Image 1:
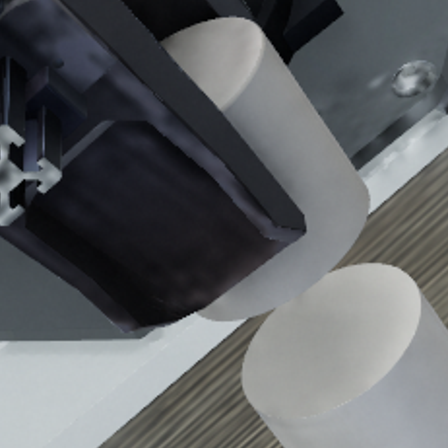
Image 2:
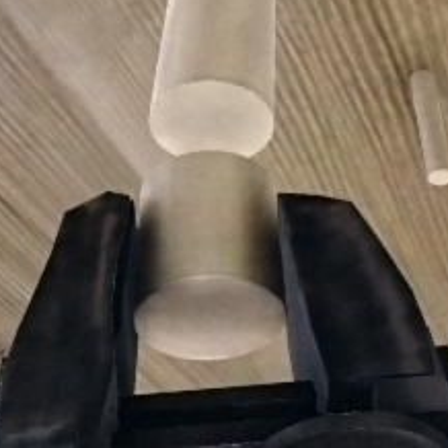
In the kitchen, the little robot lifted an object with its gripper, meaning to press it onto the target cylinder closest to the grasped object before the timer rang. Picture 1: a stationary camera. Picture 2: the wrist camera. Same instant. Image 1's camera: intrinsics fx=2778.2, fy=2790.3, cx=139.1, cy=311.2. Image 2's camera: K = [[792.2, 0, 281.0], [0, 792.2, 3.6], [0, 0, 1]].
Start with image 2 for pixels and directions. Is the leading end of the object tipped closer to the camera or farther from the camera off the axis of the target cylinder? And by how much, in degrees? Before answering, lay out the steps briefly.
If it were straight, the object would be seen about 54° from end-on
It's seen about 53° from end-on
Its tail end leans 54 - 53 = 1° closer to the camera, so its leading end points farther from the camera
Answer: 1 deg farther

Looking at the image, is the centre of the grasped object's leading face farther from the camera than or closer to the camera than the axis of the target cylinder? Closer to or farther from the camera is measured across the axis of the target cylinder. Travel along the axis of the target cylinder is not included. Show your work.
Image 2: leading end at (208, 195), target cylinder at (211, 125)
Image 1: leading end at (277, 245), target cylinder at (329, 339)
Let g be the gap along the axis, d the offset away from image 2's camera, and s the offset to the right in image 2
s ≈ 0.5 mm
In image 2 it looks 14.9 mm out along the axis: 0.75 g + 0.66 d = 14.9
In image 1 it looks 1.8 mm across the axis (right is positive): 0.94 d + 0.34 s = 1.8
Solving: g = 18.3 mm, d = 1.7 mm
Answer: Farther

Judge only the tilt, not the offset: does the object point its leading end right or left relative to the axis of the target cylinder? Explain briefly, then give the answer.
Leading end at (208, 195)
20 mm back along its center line: (210, 278)
If it were straight, that would be at (202, 279)
The difference has a component of 7.8 px right
At about 5.13 px/mm, that's 7.8 / 5.13 = 1.5 mm
Its tail end leans asin(1.5 / 20) = 4° that way, so its leading end points left
Answer: Left
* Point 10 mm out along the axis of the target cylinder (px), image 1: (295, 292)
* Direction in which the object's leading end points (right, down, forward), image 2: [-0.09, -0.63, 0.77]
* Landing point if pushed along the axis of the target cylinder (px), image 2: (213, 130)
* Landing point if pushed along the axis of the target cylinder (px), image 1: (340, 332)
